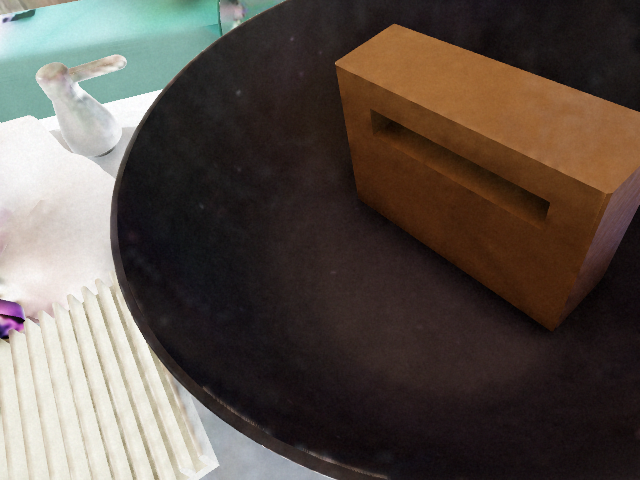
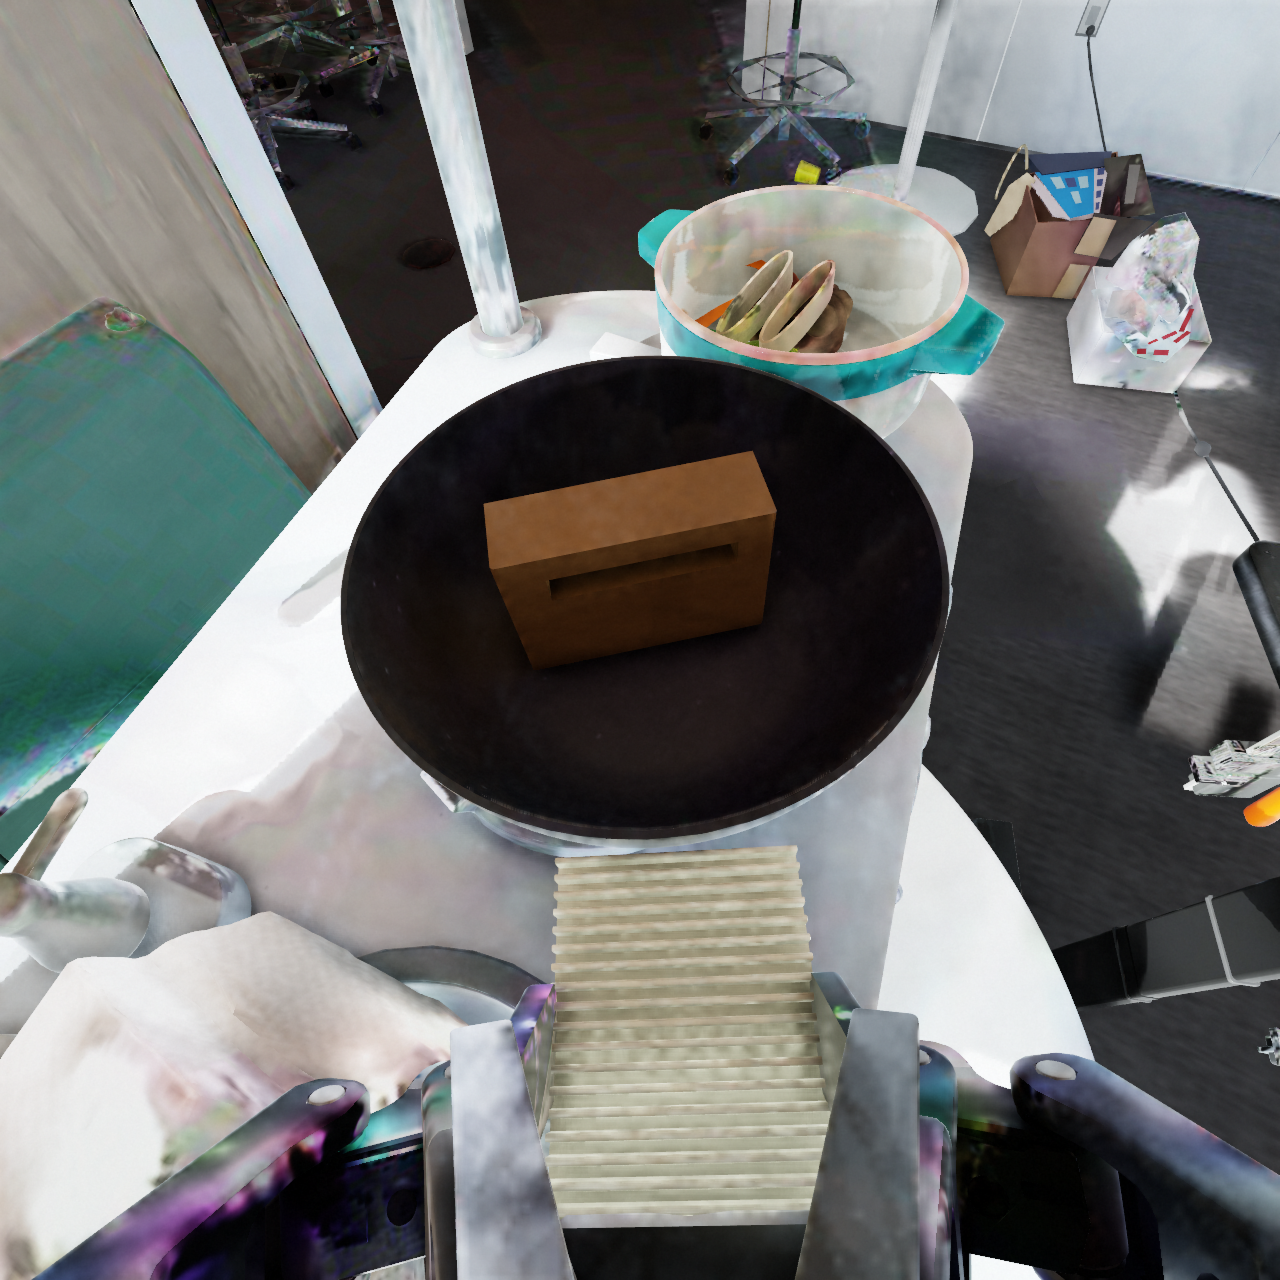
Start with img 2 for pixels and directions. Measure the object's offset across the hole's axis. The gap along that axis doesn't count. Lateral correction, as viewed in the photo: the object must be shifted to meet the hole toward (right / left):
Right
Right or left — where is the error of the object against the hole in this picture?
Left
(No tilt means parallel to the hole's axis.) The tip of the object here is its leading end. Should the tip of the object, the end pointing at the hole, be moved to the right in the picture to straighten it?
No
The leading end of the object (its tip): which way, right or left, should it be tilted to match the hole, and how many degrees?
Left, 9°
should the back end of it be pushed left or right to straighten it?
right
